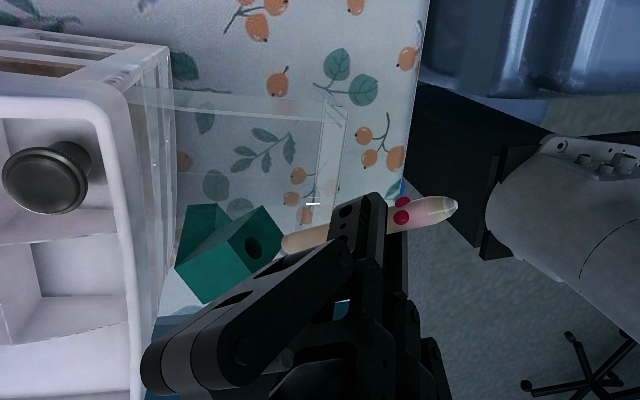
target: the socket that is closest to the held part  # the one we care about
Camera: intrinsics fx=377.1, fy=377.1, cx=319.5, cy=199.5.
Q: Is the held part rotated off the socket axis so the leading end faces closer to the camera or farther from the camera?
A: Farther

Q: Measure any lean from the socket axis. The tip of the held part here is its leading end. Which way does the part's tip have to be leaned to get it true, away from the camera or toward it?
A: Toward

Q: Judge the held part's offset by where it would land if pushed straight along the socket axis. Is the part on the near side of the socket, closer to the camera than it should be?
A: No

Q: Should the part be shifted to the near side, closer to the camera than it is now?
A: Yes

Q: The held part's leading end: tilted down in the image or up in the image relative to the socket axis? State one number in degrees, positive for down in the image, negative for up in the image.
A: -8

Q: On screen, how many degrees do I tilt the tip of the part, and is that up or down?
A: 8°, down

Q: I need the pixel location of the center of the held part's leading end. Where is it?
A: x=284, y=245

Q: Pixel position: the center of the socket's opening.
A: x=253, y=248

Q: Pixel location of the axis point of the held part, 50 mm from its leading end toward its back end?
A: x=364, y=226

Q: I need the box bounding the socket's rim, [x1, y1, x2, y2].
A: [244, 236, 262, 259]

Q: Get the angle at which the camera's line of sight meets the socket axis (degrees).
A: 49°

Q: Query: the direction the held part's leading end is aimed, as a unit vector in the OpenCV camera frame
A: [-0.77, 0.24, 0.59]

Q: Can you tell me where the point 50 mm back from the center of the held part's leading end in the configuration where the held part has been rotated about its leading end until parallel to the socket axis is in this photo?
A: x=363, y=207

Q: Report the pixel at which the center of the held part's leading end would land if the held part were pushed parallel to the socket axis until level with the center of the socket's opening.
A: x=263, y=254
